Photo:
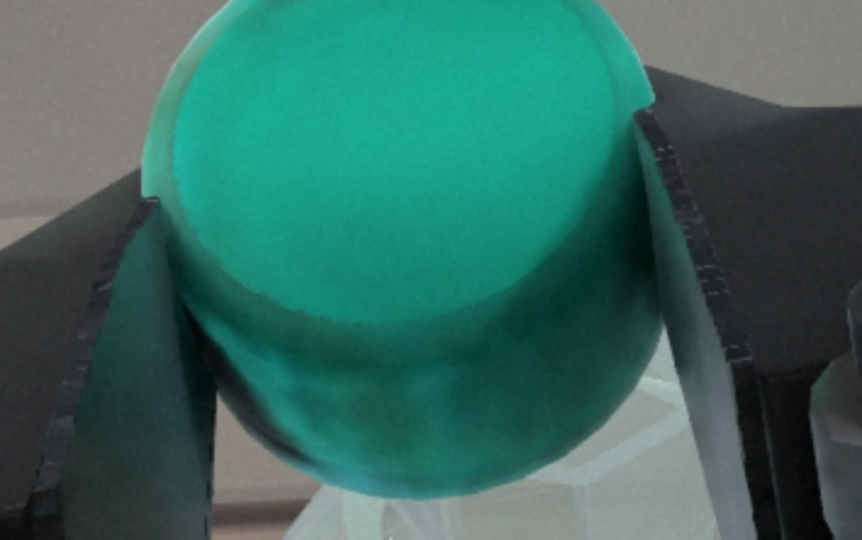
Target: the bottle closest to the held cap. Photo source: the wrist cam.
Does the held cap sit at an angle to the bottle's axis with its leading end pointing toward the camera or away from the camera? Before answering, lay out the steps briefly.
Leading end at (431, 275)
10 mm back along its center line: (410, 194)
If it were straight, that would be at (415, 165)
The difference has a component of 24.8 px toward the camera
At about 11.78 px/mm, that's 24.8 / 11.78 = 2.1 mm
Its top leans asin(2.1 / 10) = 12° that way, so its leading end points away from the camera
Answer: Away

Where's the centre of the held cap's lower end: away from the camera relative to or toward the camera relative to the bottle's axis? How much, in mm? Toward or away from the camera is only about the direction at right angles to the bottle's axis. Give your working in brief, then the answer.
Leading end at (431, 275), bottle at (545, 333)
Gap along the axis ≈ 10.0 mm
Pushed straight on, it lands at (446, 375)
Its miss has a component of 29.8 px toward the camera
Scale that way ≈ 11.57 px/mm
Offset = 29.8 / 11.57 = 2.6 mm
Answer: 2.6 mm toward

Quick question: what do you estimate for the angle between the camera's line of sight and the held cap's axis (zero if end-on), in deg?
30

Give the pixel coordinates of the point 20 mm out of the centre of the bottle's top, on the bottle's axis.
(525, 122)

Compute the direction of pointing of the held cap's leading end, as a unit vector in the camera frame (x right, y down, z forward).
[0.12, 0.61, 0.78]

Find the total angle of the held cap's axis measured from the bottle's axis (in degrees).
13
